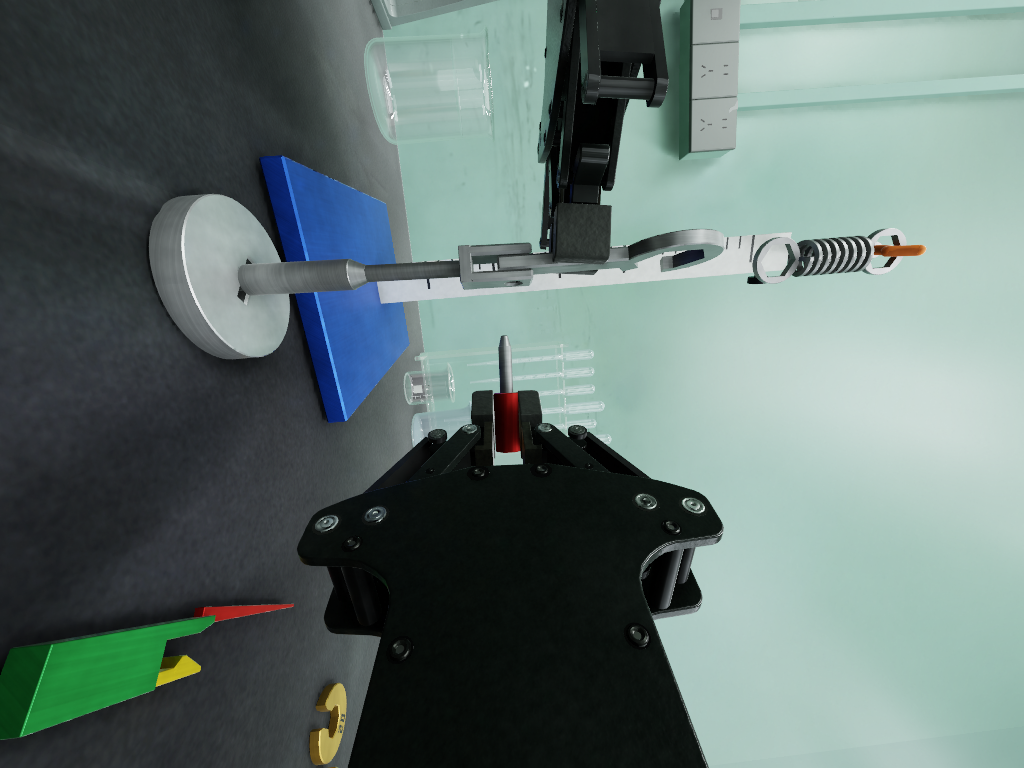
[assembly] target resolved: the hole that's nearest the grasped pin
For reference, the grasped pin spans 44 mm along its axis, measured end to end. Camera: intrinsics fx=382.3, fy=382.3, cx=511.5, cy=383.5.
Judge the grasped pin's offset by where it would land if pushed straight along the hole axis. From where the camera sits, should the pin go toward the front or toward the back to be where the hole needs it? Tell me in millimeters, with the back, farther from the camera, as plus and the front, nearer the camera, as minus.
-4.1 mm
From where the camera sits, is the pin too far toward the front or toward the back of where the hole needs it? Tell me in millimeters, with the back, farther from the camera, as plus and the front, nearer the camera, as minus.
+4.1 mm
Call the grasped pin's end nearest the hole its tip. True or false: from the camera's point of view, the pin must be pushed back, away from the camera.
False
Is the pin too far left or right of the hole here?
left
